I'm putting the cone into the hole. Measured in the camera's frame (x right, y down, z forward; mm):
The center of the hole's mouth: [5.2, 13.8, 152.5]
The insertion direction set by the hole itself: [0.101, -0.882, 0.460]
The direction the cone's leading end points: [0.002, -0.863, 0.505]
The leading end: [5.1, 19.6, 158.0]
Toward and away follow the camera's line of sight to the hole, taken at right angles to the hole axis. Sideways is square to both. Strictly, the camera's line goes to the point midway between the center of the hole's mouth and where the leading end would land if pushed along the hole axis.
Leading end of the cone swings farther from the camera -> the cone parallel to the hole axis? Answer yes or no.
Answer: no

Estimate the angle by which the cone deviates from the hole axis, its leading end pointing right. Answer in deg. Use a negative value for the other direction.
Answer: -6

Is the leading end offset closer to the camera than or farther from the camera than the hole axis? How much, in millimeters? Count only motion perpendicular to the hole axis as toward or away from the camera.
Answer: farther, 7.6 mm
